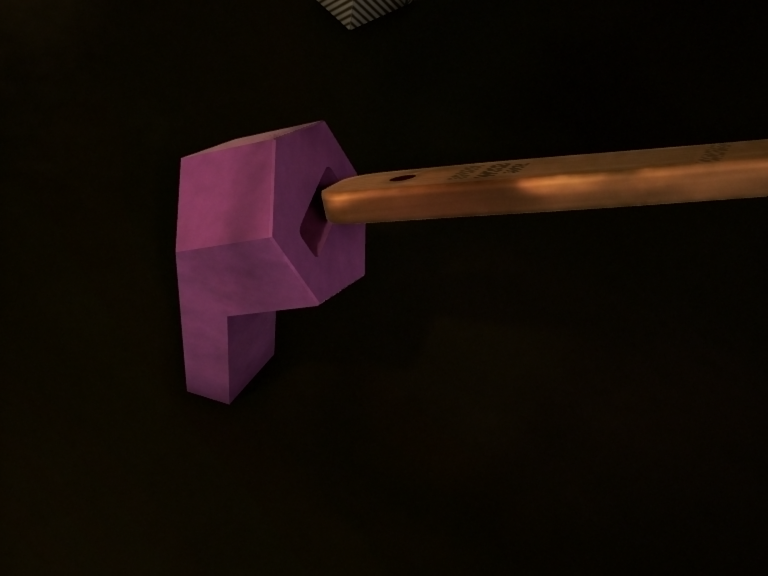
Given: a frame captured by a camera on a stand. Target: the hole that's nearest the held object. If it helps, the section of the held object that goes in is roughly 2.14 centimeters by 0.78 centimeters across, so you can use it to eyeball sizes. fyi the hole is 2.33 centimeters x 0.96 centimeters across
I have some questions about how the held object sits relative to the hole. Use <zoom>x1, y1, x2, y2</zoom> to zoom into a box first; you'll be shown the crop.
<zoom>230, 30, 670, 470</zoom>
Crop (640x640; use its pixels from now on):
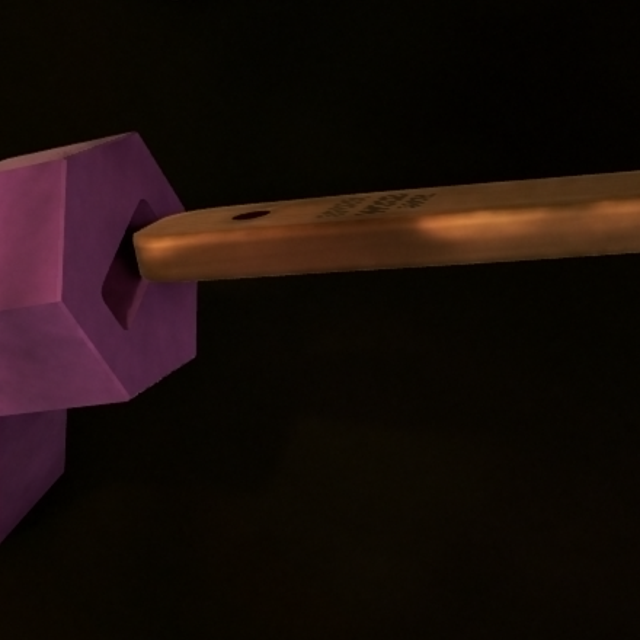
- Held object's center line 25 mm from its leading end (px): (285, 234)

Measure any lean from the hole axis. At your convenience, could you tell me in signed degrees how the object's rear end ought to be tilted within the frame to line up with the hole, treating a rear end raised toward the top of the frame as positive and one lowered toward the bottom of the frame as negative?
+3°

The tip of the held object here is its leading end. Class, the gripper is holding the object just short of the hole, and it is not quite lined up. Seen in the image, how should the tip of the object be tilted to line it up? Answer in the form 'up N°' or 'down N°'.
down 3°
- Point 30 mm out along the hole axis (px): (298, 235)
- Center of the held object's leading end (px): (145, 248)

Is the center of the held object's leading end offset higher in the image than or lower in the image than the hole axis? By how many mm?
2.0 mm higher

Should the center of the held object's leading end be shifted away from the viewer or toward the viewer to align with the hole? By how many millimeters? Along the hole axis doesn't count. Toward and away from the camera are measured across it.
2.1 mm toward

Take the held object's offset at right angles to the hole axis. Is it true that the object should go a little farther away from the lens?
No
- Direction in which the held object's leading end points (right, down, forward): [-0.89, 0.05, 0.45]
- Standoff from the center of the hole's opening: 1.3 mm
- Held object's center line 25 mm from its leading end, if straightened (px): (281, 225)

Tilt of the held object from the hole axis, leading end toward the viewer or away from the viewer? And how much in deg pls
2° toward

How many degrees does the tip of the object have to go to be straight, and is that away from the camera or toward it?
2°, away from the camera
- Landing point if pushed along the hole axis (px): (139, 249)

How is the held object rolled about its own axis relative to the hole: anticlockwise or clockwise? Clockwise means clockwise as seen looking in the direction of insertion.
Clockwise

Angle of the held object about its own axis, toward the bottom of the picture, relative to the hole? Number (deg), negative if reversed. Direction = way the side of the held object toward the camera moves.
-29
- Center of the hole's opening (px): (134, 262)
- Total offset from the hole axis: 3.0 mm
